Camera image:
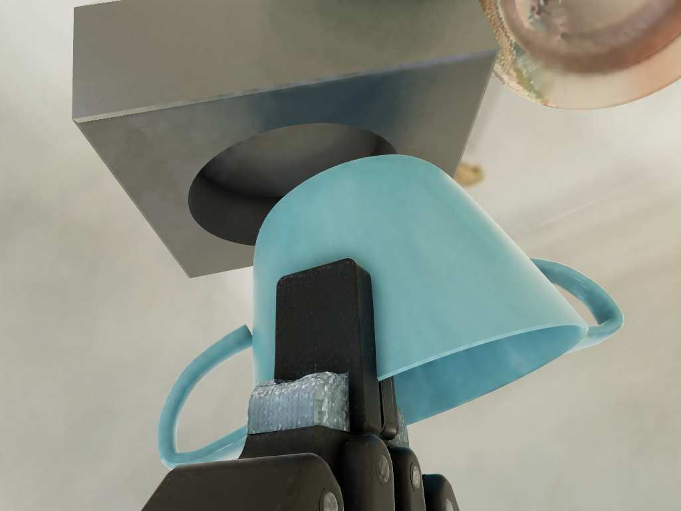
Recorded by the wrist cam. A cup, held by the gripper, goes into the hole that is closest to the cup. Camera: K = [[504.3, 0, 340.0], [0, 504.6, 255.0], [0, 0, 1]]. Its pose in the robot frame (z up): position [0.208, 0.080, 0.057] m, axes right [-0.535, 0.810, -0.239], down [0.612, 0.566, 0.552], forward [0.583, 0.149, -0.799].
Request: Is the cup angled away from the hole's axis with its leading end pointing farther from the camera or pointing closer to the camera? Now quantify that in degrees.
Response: Farther, 1 deg
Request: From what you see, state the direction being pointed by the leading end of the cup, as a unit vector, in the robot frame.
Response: [-0.10, -0.67, -0.73]
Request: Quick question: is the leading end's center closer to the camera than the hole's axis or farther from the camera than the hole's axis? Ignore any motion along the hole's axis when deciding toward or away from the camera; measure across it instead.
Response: Closer
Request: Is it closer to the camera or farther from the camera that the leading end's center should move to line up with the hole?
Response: Farther
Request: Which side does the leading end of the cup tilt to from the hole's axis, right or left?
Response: Left
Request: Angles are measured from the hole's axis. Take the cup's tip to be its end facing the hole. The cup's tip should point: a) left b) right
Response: b
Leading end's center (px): (350, 215)
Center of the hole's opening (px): (298, 195)
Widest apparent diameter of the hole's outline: 217 px
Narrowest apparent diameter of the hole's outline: 118 px
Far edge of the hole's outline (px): (312, 241)
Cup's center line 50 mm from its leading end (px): (404, 350)
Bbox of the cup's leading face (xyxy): [257, 151, 438, 264]
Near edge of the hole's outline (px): (277, 127)
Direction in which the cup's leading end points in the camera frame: [-0.32, -0.85, 0.43]
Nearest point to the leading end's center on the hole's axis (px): (308, 242)
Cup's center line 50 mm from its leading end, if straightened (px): (386, 356)
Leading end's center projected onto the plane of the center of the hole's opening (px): (338, 166)
